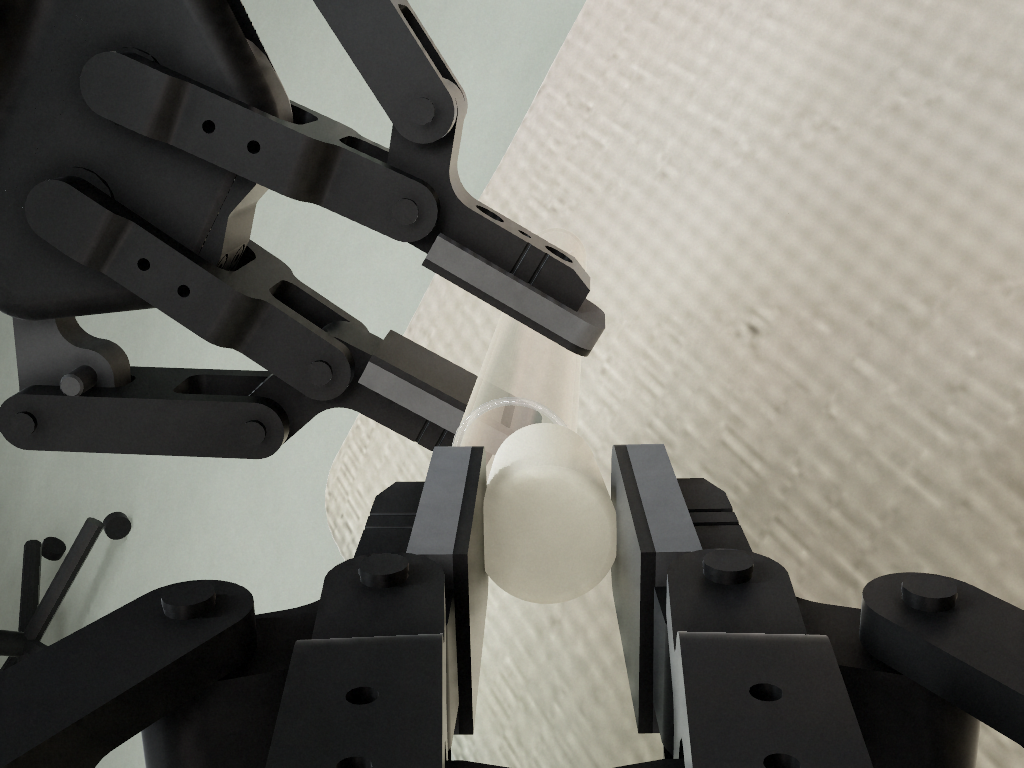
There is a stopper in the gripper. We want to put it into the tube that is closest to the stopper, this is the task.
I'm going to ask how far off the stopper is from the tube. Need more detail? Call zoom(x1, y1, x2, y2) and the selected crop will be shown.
zoom(420, 300, 740, 620)
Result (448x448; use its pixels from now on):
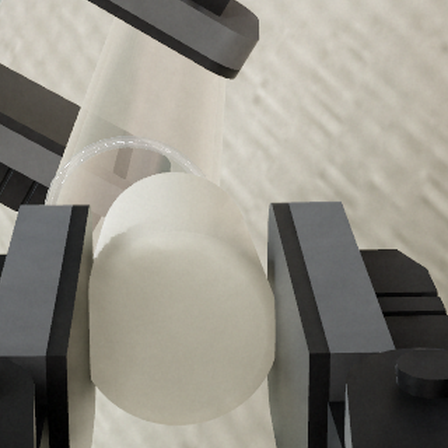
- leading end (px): (174, 240)
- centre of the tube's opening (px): (130, 222)
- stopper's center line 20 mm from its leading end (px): (176, 299)
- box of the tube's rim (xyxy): [55, 149, 206, 293]
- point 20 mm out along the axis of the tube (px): (117, 285)
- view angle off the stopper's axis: 17°
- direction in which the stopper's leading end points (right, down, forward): [0.01, -0.22, 0.98]
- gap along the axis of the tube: 7.0 mm
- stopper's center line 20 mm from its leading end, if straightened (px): (164, 308)
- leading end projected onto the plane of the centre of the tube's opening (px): (177, 220)
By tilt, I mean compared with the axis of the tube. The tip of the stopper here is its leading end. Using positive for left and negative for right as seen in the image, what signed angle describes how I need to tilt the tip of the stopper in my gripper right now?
-3°
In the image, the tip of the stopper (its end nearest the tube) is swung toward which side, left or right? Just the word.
left
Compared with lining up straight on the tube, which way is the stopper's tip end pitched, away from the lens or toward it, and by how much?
Away from the lens, 3°
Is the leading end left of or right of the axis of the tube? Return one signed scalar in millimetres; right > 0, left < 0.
5.2
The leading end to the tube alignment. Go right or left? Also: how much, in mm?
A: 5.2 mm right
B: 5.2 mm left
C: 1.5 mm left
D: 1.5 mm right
B
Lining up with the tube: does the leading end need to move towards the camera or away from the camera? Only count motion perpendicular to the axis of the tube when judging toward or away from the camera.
away
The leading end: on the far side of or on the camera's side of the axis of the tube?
camera's side
